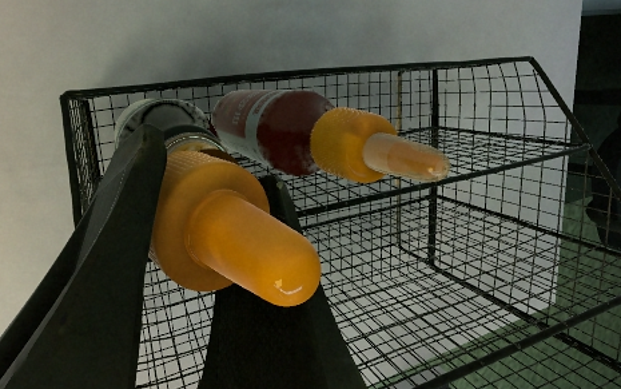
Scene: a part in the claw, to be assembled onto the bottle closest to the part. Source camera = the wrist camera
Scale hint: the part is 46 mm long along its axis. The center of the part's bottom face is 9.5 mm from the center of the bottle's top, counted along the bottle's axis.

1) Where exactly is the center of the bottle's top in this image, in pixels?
(208, 187)

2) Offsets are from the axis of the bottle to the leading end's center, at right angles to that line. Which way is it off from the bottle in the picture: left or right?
Left

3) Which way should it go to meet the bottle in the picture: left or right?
Right

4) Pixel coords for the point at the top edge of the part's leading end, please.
(183, 150)

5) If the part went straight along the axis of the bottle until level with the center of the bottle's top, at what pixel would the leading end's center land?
(178, 196)

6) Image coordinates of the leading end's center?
(185, 207)

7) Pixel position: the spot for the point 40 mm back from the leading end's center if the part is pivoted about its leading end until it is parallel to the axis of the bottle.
(243, 295)

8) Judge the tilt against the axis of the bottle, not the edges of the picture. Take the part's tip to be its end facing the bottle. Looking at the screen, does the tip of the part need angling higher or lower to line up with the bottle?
Higher

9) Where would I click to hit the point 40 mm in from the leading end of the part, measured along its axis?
(276, 270)

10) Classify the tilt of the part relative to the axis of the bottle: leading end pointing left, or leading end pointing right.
left

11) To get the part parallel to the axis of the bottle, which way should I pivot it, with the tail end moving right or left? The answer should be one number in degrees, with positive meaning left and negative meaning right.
+9

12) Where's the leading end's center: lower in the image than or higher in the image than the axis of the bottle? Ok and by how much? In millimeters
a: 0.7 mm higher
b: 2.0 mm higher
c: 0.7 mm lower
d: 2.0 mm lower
d

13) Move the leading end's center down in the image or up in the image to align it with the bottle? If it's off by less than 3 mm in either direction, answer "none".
none

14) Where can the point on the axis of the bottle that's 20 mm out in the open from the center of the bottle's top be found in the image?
(231, 210)
